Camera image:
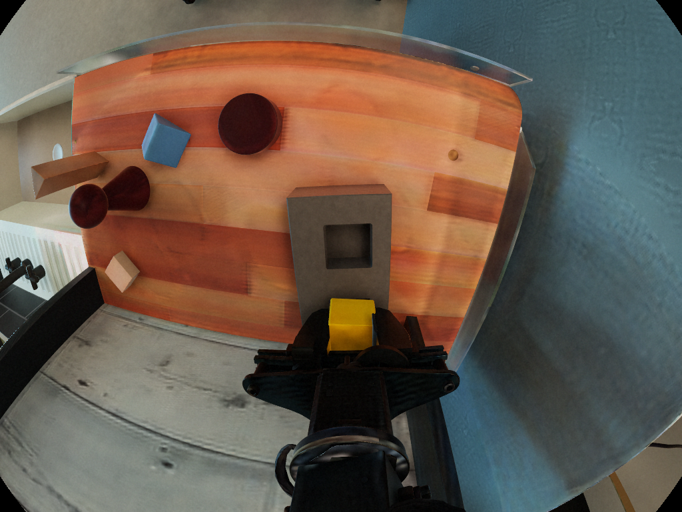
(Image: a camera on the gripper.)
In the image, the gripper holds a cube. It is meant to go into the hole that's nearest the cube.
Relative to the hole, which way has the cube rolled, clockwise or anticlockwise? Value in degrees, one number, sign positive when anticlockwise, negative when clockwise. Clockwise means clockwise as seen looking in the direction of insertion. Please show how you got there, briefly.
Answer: Across its leading end, its midline runs from x=330, y=314 to x=371, y=316
Matched to the hole, that would run from x=330, y=316 to x=372, y=315
So it's rolled about 5° clockwise
So: -5
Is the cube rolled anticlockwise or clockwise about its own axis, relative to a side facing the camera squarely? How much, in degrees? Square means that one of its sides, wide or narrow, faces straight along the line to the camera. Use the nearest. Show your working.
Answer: Across its leading end, its midline runs from x=330, y=314 to x=371, y=316
Square to the camera, that would run from x=330, y=316 to x=372, y=315
So it's rolled about 5° clockwise
So: Clockwise, 5°
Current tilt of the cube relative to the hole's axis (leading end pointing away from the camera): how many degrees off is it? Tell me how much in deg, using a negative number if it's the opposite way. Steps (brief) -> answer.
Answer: Leading end at x=351, y=315
20 mm back along its center line: x=351, y=335
If it were straight, that would be at x=351, y=334
The difference has a component of 0.2 px further from the camera
At about 1.22 px/mm, that's 0.2 / 1.22 = 0.2 mm
Its tail end leans asin(0.2 / 20) = 1° that way, so its leading end points nearer to the camera
So: -1
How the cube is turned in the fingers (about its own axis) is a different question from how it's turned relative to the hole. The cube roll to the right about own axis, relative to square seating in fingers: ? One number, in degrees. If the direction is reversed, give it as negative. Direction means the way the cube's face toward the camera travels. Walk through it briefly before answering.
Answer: Across its leading end, its midline runs from x=330, y=314 to x=371, y=316
Square in the fingers, that would run from x=330, y=316 to x=372, y=315
So it's rolled about 5° to the right
So: 5
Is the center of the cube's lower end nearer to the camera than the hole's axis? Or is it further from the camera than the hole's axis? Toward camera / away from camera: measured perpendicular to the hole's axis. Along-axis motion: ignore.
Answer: Nearer
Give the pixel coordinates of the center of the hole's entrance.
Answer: x=350, y=316
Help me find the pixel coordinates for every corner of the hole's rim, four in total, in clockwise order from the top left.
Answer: x=328, y=299, x=372, y=298, x=371, y=331, x=331, y=333
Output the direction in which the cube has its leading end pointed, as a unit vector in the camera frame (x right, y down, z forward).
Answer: [0.02, -0.42, 0.91]
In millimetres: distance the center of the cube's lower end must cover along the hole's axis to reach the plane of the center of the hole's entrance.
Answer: 5.0 mm
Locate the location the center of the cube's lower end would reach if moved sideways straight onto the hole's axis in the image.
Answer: x=350, y=320
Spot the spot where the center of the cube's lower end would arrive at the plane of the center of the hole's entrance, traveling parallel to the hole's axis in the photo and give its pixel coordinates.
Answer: x=350, y=311
